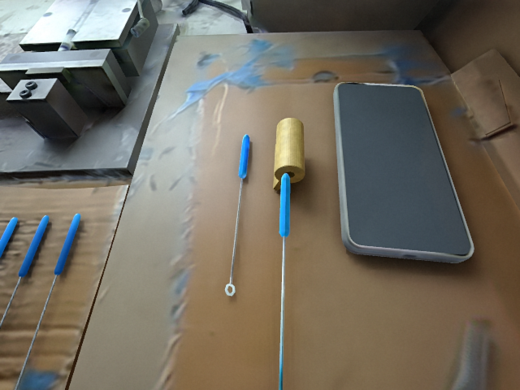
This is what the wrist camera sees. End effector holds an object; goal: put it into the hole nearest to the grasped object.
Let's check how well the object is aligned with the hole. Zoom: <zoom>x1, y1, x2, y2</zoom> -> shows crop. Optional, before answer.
<zoom>250, 120, 350, 220</zoom>
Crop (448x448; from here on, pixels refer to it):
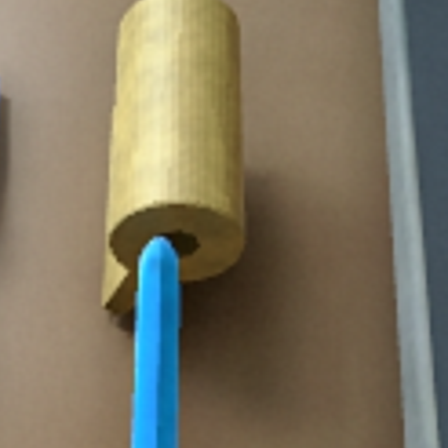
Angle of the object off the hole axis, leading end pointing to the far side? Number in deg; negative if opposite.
4
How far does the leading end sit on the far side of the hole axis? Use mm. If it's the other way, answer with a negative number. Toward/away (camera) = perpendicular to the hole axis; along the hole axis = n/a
-6
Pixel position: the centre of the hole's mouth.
(176, 244)
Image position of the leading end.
(159, 243)
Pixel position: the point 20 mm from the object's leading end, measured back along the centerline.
(156, 356)
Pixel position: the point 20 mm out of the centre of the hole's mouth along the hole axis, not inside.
(174, 357)
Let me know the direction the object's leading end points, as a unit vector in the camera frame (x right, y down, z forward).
[0.08, -0.82, 0.57]
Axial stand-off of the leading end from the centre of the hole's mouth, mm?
4 mm
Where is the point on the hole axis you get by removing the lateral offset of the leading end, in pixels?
(175, 268)
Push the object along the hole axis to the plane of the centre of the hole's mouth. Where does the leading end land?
(160, 219)
